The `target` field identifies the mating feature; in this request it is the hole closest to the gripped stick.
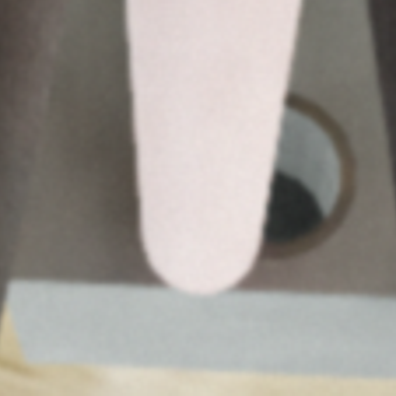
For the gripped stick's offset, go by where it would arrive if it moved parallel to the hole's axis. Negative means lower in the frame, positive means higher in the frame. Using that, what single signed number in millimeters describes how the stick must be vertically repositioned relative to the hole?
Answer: +5 mm

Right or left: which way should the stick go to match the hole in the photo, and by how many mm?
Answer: Right, 5 mm

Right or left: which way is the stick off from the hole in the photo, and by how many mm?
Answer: Left, 5 mm
